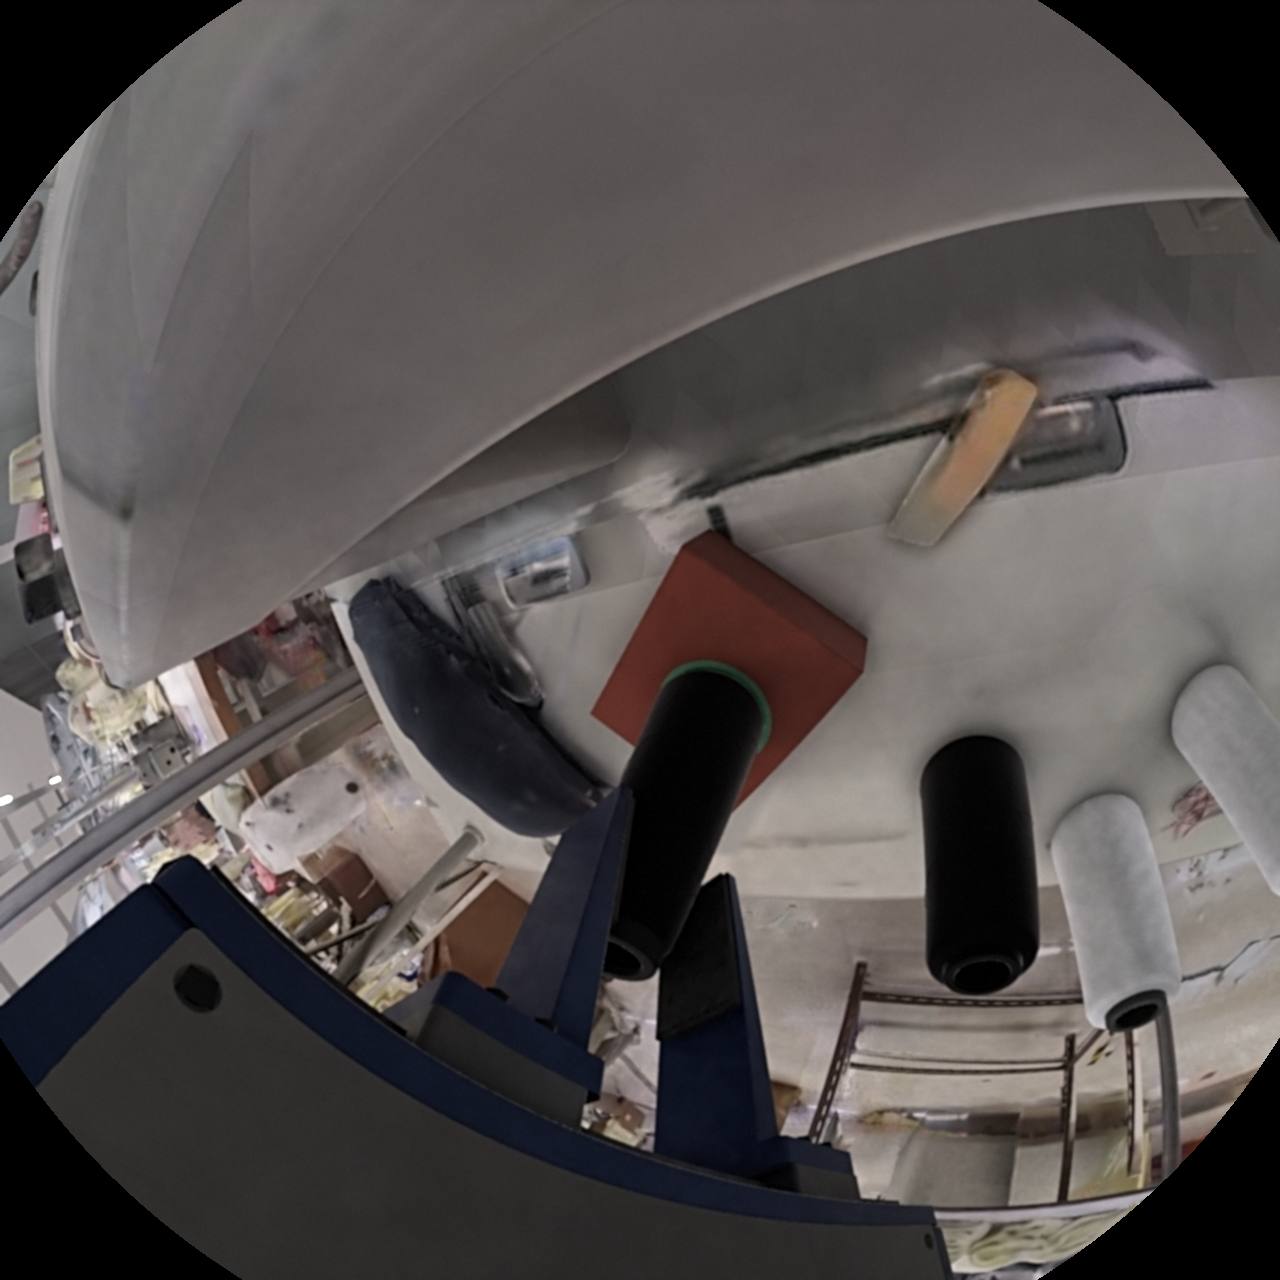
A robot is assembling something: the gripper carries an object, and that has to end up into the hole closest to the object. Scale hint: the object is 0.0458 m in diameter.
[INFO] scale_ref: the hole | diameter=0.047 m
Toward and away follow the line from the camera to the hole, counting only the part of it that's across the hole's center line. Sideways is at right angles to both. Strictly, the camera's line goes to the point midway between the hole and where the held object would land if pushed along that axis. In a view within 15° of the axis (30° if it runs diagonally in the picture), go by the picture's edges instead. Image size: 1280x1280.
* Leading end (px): (710,713)
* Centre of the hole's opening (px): (713,715)
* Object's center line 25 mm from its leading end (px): (695,751)
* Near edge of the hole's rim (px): (738,676)
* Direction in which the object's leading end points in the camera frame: [0.34, -0.44, 0.83]
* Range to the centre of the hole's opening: 22.8 cm
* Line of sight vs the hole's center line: 37 deg
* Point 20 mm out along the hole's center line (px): (697,740)
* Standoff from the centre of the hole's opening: 10.1 mm
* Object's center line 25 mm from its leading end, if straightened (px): (688,746)
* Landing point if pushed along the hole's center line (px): (718,702)
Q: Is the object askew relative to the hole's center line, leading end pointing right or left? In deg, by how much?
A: Left, 7 deg
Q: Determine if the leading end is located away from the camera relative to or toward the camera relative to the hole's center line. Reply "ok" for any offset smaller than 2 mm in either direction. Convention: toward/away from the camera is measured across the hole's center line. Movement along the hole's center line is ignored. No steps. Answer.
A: Toward
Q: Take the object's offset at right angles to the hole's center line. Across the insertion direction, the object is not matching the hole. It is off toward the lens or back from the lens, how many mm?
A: Toward the lens, 7.7 mm.
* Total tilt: 7 deg
